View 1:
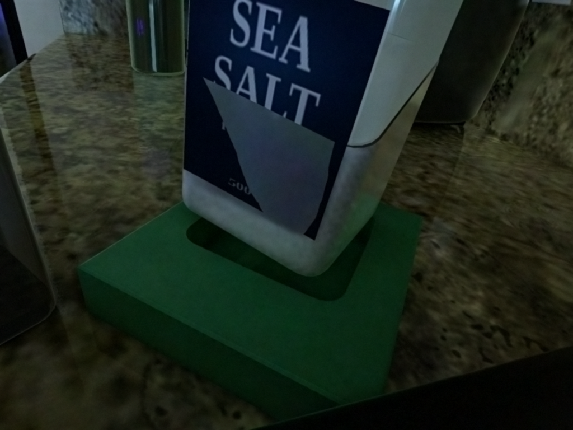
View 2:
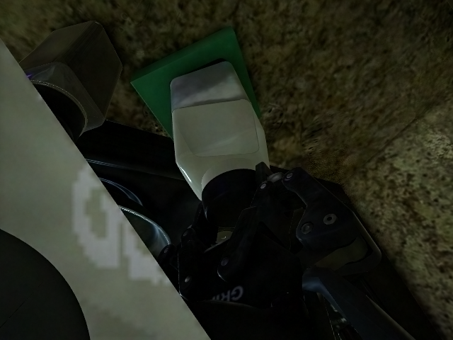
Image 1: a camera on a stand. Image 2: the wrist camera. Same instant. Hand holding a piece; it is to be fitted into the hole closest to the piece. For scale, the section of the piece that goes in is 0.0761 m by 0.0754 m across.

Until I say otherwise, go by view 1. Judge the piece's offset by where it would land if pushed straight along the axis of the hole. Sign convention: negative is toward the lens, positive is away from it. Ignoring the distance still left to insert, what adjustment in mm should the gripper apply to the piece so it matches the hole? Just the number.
-2.7
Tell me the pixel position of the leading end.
[283, 209]
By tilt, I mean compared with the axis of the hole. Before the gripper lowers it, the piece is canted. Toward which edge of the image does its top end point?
Right
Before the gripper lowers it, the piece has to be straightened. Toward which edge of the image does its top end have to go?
Left
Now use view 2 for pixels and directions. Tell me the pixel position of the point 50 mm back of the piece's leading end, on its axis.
[214, 120]
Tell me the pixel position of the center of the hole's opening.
[207, 97]
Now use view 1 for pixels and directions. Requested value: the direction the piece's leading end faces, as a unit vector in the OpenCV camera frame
[-0.20, 0.82, 0.54]
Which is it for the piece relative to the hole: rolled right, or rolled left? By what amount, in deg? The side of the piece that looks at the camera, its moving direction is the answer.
Left, 7°
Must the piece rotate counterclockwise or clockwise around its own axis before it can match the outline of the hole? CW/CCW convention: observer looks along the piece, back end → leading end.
Counterclockwise
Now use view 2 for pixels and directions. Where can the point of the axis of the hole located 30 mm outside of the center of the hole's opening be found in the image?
[210, 109]
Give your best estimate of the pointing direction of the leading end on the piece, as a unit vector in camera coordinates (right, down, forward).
[-0.20, -0.73, 0.65]
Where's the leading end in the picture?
[208, 96]
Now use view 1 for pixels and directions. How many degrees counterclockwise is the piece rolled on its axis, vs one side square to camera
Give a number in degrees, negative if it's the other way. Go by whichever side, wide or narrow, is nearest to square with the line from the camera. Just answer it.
-25
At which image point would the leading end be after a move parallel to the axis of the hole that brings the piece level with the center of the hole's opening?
[282, 221]
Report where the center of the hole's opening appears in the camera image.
[288, 225]
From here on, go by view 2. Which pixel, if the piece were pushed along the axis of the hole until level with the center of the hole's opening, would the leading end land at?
[207, 93]
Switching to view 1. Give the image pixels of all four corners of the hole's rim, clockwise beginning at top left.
[174, 237], [258, 175], [379, 216], [338, 308]
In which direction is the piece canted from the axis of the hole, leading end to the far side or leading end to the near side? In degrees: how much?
0°
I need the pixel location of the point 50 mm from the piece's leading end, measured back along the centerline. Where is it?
[307, 110]
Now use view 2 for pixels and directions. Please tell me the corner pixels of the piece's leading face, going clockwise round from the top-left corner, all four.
[167, 79], [229, 58], [241, 110], [190, 127]
